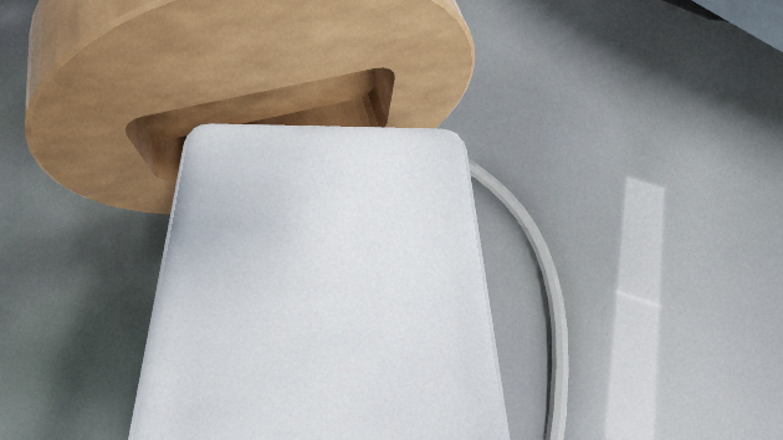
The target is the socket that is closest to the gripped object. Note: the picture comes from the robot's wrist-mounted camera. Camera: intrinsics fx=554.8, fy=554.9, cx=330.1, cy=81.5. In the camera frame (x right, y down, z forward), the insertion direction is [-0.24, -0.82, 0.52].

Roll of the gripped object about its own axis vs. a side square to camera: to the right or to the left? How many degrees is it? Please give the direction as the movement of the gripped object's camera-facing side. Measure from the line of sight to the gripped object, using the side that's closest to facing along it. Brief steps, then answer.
Across its leading end, its midline runs from x=203, y=150 to x=447, y=155
Square to the camera, that would run from x=203, y=150 to x=447, y=154
So it's rolled about 0°
Final answer: 0°
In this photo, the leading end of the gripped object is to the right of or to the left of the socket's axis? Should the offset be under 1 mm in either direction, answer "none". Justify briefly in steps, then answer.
Leading end at x=325, y=152, socket at x=269, y=127
Gap along the axis ≈ 10.7 mm
Pushed straight in, it lands at x=314, y=111
Its miss has a component of 47.4 px to the right
Scale that way ≈ 4.37 px/mm
Offset = 47.4 / 4.37 = 10.8 mm
Final answer: Right
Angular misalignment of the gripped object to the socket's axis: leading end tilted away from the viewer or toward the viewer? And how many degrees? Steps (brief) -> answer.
If it were straight, the gripped object would be seen about 65° from end-on
It's seen about 61° from end-on
Its back end leans 65 - 61 = 4° toward the viewer, so its leading end points away from the viewer
Final answer: 4° away
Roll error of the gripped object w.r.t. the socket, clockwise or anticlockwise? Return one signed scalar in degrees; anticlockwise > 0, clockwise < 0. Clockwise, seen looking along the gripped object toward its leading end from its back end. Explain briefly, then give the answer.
Across its leading end, its midline runs from x=203, y=150 to x=447, y=155
Matched to the socket, that would run from x=203, y=151 to x=448, y=153
So it's rolled about 1° clockwise
Final answer: -1
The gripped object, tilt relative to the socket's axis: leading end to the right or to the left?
Right
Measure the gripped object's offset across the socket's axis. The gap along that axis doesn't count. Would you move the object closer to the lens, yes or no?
No
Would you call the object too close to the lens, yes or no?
Yes
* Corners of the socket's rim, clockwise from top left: x=117, y=121, x=398, y=63, x=385, y=132, x=159, y=183
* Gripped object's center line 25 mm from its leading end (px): x=323, y=268
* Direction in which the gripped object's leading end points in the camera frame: [0.01, -0.81, 0.59]
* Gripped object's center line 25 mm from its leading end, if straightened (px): x=356, y=266
